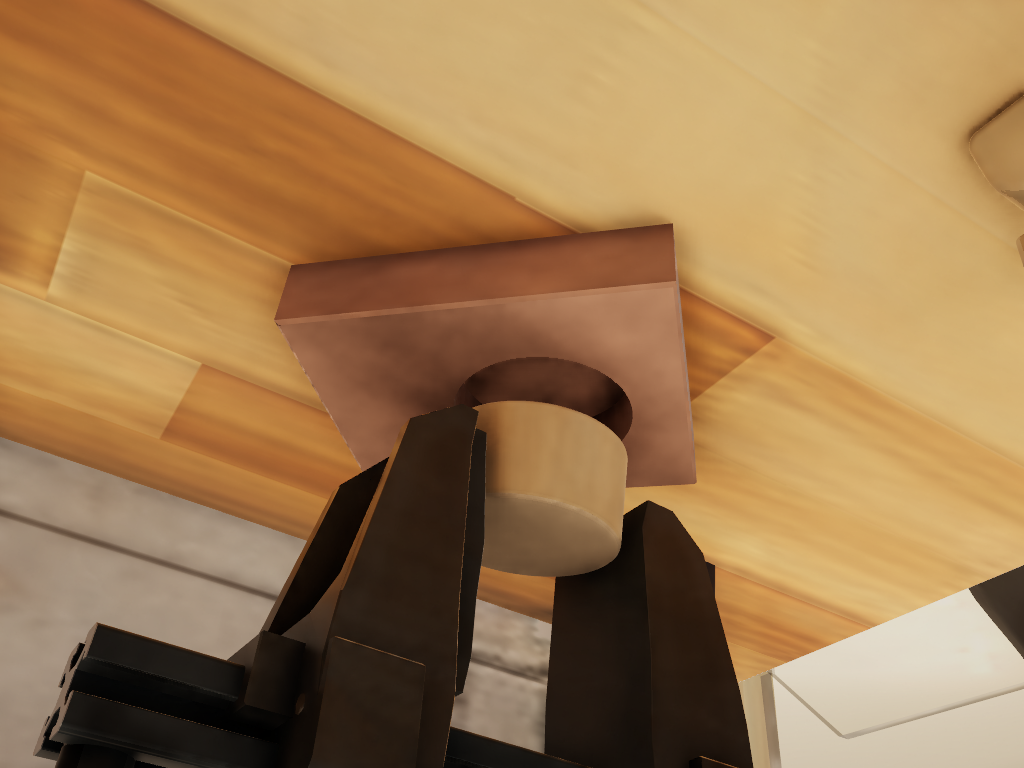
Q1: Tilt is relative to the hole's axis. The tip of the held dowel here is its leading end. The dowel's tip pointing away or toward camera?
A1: toward
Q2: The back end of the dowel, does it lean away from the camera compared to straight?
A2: Yes
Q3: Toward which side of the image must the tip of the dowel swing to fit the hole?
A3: Left
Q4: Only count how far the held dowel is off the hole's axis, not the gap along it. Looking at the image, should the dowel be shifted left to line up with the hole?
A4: No
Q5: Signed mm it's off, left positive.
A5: 0.8 mm
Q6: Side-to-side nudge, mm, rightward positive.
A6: 0.8 mm
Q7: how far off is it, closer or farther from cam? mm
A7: closer, 2.9 mm
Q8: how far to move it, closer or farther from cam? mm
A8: farther, 2.9 mm
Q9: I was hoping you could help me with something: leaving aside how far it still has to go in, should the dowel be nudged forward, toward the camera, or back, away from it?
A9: back
